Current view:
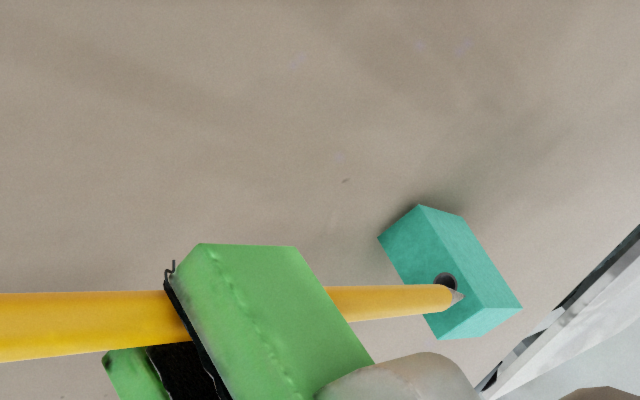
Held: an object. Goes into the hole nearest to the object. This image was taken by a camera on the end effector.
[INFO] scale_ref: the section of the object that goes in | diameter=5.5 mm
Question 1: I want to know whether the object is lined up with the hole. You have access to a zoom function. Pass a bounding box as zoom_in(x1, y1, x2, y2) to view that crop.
zoom_in(410, 250, 540, 380)
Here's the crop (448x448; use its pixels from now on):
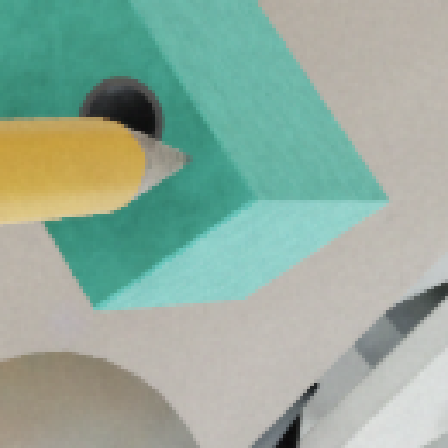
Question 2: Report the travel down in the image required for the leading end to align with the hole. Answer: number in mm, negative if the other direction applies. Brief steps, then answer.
Leading end at (189, 158), hole at (121, 122)
Gap along the axis ≈ 0.8 mm
Pushed straight in, it lands at (193, 158)
Its miss has a component of 32.1 px down in the image
Scale that way ≈ 11.86 px/mm
Offset = 32.1 / 11.86 = 2.7 mm
=> -2.7
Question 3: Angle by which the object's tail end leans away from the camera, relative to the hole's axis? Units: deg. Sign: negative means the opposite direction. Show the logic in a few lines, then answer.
If it were straight, the object would be seen about 22° from end-on
It's seen about 19° from end-on
Its tail end leans 22 - 19 = 3° toward the camera, so its leading end points away from the camera
=> -3
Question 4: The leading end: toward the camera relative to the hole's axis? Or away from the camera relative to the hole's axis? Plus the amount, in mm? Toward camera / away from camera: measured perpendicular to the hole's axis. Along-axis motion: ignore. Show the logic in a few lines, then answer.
Leading end at (189, 158), hole at (121, 122)
Gap along the axis ≈ 0.8 mm
Pushed straight in, it lands at (193, 158)
Its miss has a component of 73.7 px toward the camera
Scale that way ≈ 11.09 px/mm
Offset = 73.7 / 11.09 = 6.6 mm
=> Toward, 6.6 mm
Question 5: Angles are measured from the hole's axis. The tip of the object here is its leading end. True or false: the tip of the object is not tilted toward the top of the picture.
False
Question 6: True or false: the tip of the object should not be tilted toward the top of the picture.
True
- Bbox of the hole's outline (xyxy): [86, 85, 155, 159]
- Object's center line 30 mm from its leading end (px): (50, 168)
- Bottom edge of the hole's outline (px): (119, 159)
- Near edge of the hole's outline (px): (155, 124)
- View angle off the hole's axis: 24°
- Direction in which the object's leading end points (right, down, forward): [0.52, 0.10, 0.85]
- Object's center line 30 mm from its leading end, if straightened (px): (33, 151)
